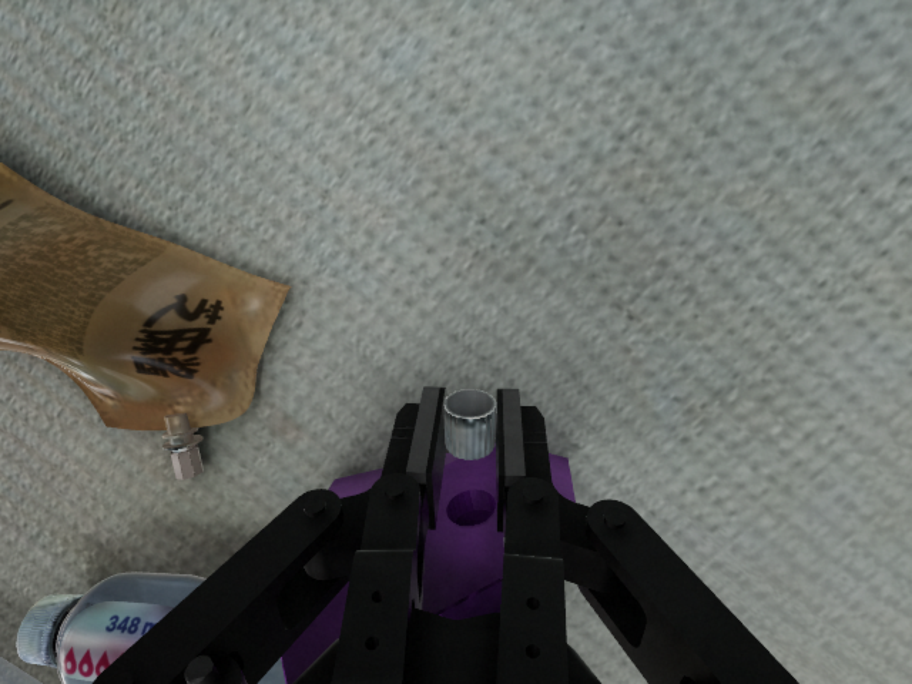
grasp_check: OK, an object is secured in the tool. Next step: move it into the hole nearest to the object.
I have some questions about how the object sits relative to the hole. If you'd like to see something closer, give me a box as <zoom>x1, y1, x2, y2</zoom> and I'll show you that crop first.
<zoom>420, 370, 610, 560</zoom>
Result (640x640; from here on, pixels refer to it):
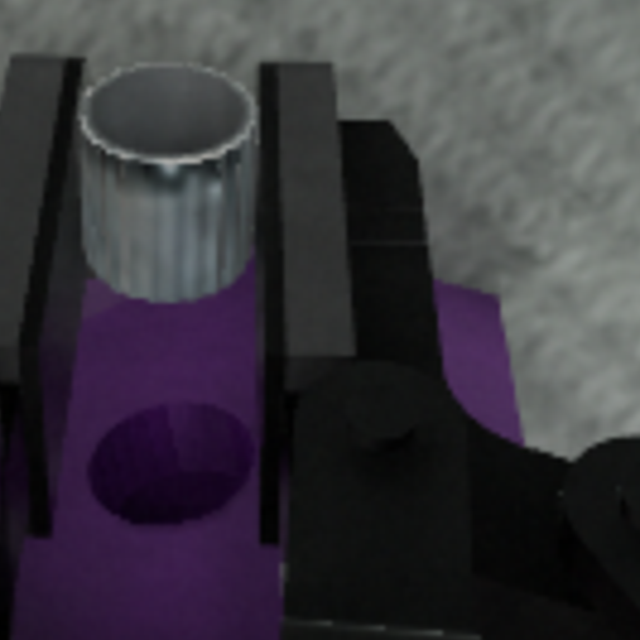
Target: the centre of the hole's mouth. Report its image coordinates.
(170, 461)
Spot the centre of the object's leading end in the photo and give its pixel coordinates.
(168, 254)
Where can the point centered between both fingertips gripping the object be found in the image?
(169, 184)
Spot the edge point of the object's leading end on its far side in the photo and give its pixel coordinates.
(156, 203)
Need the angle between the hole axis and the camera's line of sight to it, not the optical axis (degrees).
47°
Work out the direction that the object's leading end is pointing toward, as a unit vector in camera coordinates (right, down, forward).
[0.02, 0.88, 0.47]
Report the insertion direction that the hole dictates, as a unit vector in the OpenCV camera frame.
[0.19, 0.87, 0.45]
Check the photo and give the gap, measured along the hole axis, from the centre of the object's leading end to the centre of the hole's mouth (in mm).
27.2 mm
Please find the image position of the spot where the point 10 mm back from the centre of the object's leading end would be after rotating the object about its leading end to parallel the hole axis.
(148, 164)
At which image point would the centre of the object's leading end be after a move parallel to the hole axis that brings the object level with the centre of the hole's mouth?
(217, 476)
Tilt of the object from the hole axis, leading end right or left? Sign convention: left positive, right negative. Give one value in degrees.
10
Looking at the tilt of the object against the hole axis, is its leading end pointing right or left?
Left
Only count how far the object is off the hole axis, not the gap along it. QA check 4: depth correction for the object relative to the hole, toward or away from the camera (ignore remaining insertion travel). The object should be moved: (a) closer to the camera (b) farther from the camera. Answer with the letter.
b
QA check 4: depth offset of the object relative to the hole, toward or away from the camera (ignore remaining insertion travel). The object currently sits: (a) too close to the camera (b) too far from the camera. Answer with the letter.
a
